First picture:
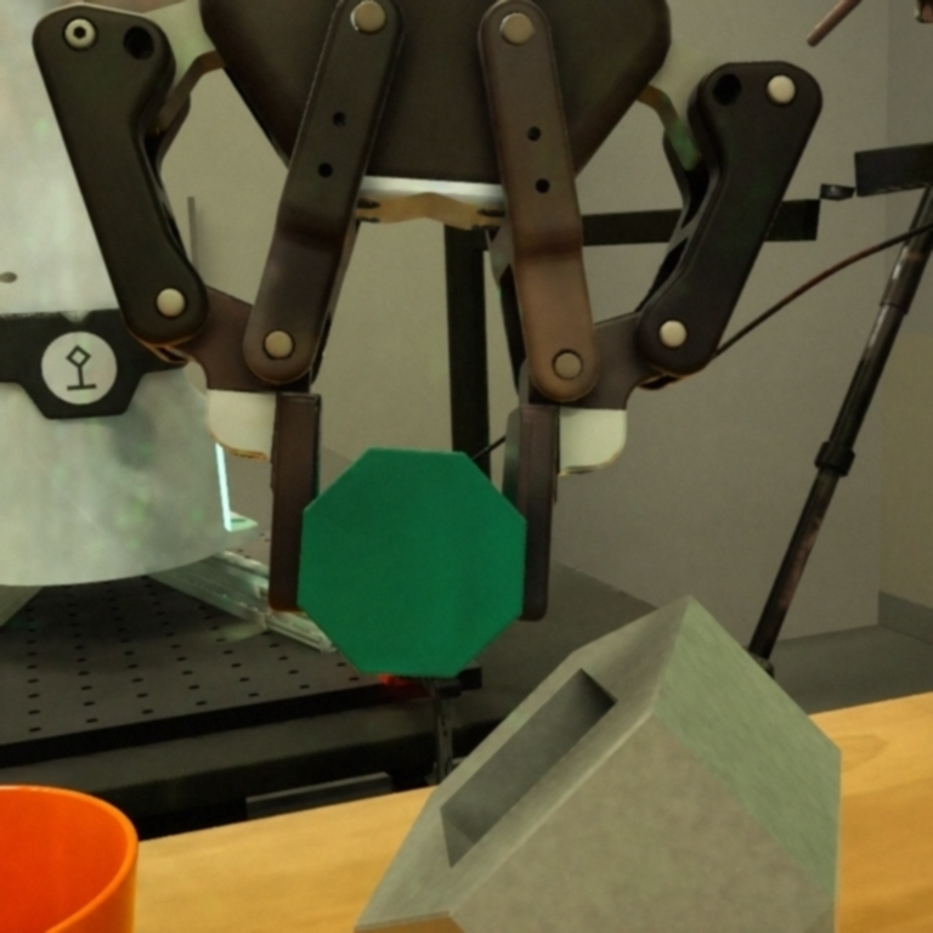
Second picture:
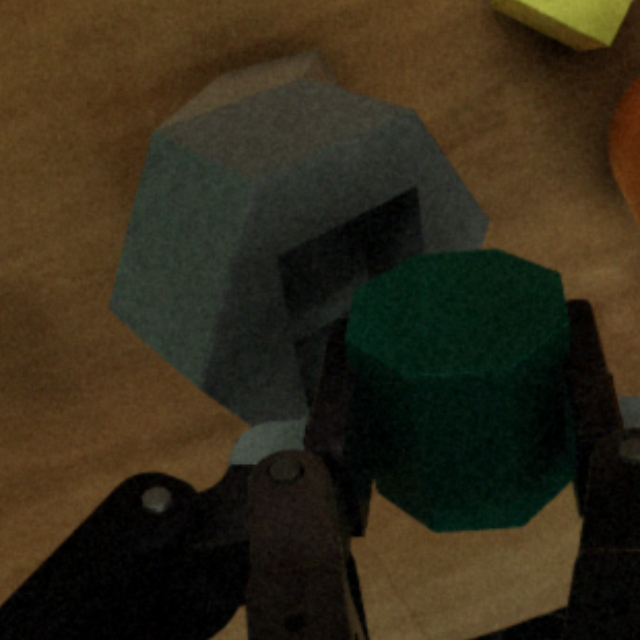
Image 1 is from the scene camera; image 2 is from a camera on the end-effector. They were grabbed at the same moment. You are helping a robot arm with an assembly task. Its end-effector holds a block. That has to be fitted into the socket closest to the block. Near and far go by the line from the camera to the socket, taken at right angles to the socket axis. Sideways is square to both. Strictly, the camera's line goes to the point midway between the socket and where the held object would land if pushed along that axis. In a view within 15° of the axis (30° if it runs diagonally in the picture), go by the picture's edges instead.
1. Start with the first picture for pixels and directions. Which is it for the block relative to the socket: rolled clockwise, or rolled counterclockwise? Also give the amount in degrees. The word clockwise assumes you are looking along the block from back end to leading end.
counterclockwise, 0.7 deg
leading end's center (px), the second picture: (398, 351)
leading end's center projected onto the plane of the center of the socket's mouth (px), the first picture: (563, 721)
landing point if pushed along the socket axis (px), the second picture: (325, 310)

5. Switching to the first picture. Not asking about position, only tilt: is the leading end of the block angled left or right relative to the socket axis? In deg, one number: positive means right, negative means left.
-1.4
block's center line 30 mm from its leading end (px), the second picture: (514, 413)

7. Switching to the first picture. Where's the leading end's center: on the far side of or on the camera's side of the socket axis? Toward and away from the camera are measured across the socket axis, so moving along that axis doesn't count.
camera's side

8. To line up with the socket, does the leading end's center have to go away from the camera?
yes
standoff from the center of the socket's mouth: 22.4 mm
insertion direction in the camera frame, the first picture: [0.70, 0.72, 0.03]

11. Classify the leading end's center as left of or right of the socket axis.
right

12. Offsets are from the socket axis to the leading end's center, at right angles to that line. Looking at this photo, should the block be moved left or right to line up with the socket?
It should be moved left.
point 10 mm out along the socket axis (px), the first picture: (483, 719)
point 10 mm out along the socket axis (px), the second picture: (393, 314)

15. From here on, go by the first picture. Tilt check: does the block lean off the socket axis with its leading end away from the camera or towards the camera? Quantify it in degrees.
away, 1.0 deg

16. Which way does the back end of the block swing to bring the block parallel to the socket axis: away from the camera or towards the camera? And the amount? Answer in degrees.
away, 1.0 deg
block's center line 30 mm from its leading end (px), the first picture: (364, 511)
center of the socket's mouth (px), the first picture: (521, 758)
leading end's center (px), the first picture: (477, 632)
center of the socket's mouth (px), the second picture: (362, 297)

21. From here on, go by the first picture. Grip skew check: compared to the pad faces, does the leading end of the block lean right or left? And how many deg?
right, 45.7 deg

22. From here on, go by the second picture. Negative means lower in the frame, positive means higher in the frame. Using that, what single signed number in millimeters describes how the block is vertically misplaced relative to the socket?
-6.3 mm

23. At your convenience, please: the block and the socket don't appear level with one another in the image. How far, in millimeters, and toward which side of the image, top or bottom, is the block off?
Toward the bottom, 6.3 mm
